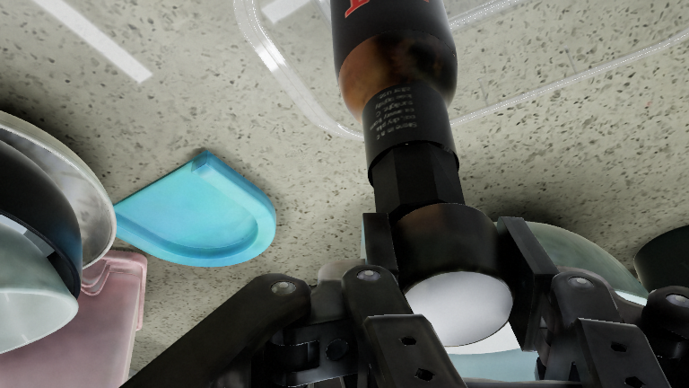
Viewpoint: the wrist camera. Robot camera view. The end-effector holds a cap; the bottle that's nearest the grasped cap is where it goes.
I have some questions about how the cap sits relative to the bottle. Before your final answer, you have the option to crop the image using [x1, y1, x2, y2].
[360, 170, 550, 360]
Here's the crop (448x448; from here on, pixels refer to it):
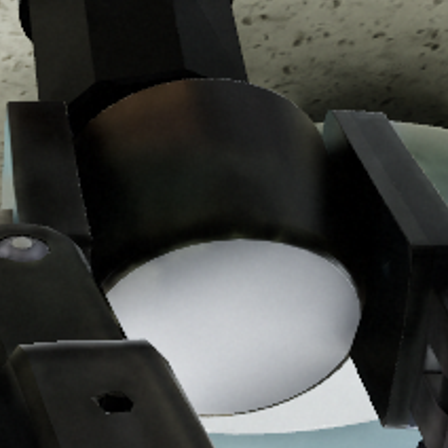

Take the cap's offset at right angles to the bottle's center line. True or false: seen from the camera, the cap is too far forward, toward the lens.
False

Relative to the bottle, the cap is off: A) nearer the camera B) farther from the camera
B

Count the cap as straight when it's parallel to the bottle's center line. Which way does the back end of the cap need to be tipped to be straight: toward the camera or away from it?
The back end needs to be tipped away from the camera.

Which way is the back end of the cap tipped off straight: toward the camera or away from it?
The back end is tipped toward the camera.
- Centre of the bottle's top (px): [148, 136]
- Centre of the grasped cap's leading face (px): [192, 177]
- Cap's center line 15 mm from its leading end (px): [208, 267]
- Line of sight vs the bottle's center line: 56 deg
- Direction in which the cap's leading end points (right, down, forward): [0.00, -0.64, 0.77]
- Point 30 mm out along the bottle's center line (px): [183, 351]
